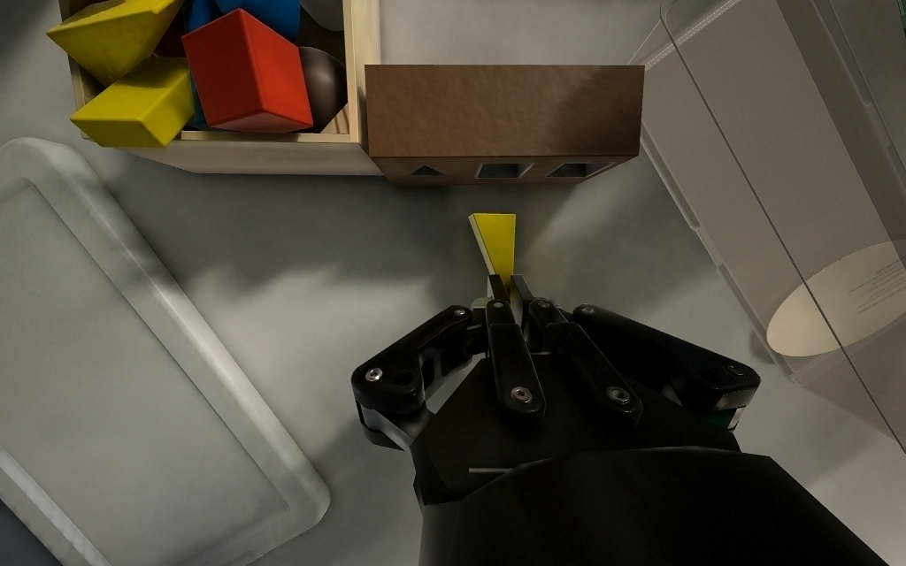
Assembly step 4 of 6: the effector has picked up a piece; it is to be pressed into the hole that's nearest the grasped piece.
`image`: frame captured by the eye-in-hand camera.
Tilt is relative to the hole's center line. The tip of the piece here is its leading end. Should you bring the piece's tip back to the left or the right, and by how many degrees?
The left, 2°
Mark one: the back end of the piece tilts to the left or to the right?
left
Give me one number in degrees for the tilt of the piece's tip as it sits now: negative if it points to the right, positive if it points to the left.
-2°
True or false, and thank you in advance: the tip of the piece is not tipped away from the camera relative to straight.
True
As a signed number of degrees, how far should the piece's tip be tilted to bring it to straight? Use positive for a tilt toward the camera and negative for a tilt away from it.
-2°
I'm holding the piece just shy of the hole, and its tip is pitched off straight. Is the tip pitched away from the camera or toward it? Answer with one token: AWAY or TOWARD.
TOWARD
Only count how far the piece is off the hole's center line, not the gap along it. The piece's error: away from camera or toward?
Away from the camera.
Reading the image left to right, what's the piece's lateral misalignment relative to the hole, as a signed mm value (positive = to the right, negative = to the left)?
-7.0 mm
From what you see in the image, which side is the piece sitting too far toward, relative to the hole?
The left
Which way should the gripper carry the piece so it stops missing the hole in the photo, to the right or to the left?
It should carry it to the right.
